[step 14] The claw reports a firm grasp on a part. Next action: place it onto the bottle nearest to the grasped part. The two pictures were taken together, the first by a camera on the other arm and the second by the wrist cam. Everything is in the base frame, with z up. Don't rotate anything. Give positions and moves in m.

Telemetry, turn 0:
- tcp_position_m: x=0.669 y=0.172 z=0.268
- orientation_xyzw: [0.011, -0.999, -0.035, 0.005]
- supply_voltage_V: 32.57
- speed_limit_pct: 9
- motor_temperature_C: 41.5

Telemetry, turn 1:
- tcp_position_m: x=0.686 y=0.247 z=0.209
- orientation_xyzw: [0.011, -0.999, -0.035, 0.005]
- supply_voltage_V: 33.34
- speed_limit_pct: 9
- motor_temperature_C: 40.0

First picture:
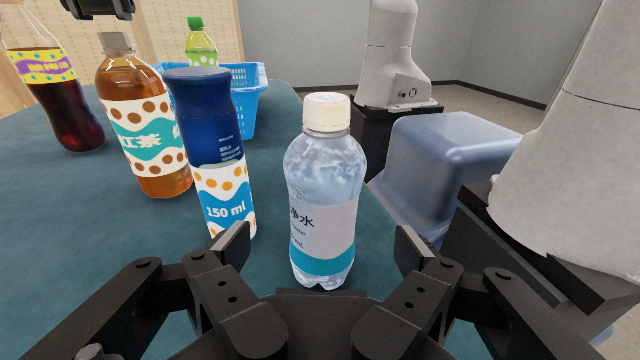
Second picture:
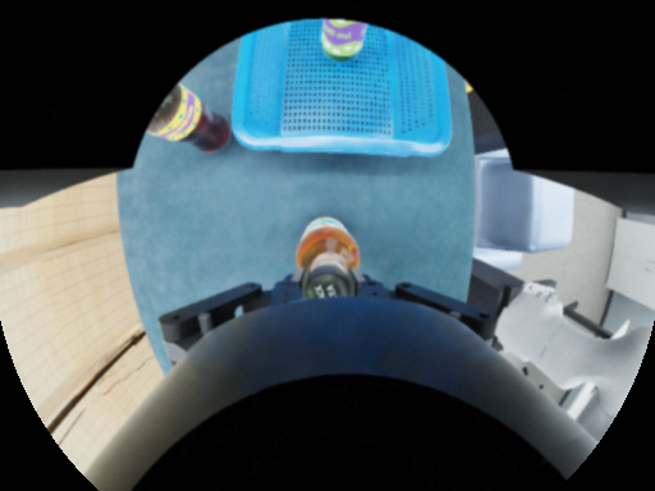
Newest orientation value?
[0.011, -0.999, -0.035, 0.005]
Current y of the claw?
0.247
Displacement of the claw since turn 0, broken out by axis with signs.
x=0.017 y=0.075 z=-0.059
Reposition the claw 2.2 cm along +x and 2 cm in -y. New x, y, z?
x=0.708 y=0.227 z=0.209
